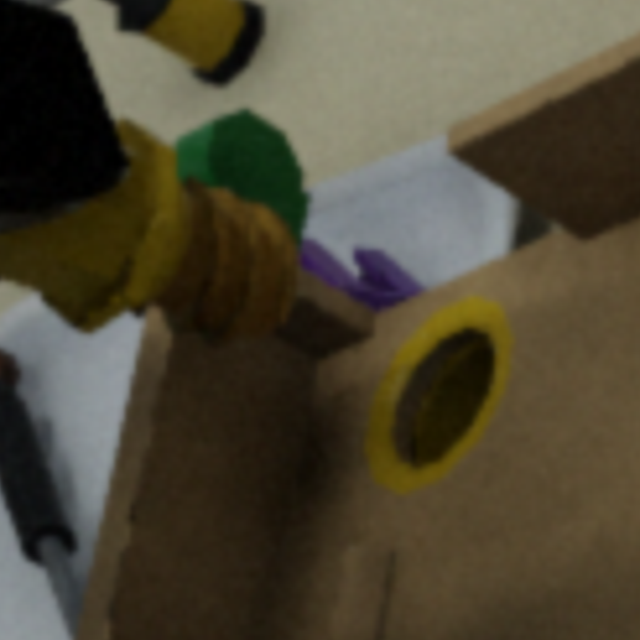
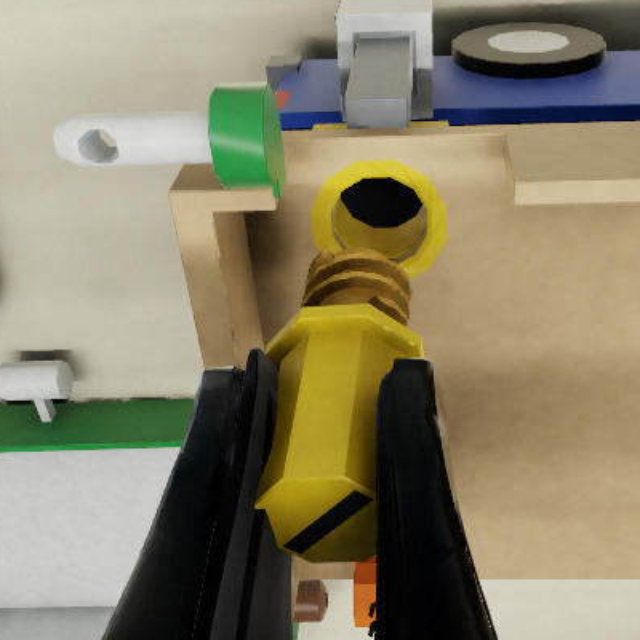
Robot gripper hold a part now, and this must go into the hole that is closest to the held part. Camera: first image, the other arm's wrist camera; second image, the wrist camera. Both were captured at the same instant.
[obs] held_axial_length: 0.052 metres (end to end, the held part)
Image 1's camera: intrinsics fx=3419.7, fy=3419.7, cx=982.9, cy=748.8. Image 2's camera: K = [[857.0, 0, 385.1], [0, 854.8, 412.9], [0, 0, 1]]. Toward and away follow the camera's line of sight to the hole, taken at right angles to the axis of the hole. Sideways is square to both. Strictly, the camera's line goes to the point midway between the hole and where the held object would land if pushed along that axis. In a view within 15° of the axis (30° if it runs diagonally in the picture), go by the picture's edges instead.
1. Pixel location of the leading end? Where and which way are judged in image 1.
(266, 286)
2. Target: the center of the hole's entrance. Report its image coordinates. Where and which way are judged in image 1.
(437, 394)
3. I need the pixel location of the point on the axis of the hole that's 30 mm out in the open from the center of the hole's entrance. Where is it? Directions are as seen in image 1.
(251, 285)
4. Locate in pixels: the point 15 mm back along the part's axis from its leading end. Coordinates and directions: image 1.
(162, 246)
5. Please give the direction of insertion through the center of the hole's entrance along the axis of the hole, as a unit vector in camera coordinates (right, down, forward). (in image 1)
[0.64, 0.37, 0.67]
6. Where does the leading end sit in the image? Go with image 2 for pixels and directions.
(359, 279)
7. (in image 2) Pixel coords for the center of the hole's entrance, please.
(379, 225)
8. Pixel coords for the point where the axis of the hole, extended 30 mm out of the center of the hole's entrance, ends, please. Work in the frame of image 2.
(371, 302)
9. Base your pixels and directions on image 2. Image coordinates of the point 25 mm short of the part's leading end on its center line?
(346, 380)
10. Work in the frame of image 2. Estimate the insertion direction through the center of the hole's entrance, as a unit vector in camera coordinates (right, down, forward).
[0.04, -0.61, 0.79]
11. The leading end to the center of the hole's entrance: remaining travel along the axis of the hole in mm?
26.5 mm
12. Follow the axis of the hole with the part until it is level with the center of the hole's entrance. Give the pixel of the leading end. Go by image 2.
(368, 214)
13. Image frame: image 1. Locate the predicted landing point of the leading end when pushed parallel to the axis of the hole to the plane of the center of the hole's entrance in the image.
(429, 382)
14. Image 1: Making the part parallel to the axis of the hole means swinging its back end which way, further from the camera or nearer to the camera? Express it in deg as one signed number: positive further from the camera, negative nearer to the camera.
4
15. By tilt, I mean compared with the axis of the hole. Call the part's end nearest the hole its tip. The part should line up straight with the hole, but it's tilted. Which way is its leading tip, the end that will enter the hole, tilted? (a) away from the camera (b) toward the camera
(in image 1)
a
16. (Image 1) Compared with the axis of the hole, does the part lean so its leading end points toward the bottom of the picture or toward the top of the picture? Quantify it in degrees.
8° up
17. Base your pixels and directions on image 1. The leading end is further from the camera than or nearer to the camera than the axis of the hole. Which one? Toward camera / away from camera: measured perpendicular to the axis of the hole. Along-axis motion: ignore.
further
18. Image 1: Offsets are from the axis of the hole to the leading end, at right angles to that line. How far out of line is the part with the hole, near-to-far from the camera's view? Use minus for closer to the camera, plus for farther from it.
+3.2 mm
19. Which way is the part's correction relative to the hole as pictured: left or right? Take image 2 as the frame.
Right
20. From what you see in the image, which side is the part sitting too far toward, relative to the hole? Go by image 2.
The left
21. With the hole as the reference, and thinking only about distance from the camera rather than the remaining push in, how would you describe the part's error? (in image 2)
Closer to the camera than the target
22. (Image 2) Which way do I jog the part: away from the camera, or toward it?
away
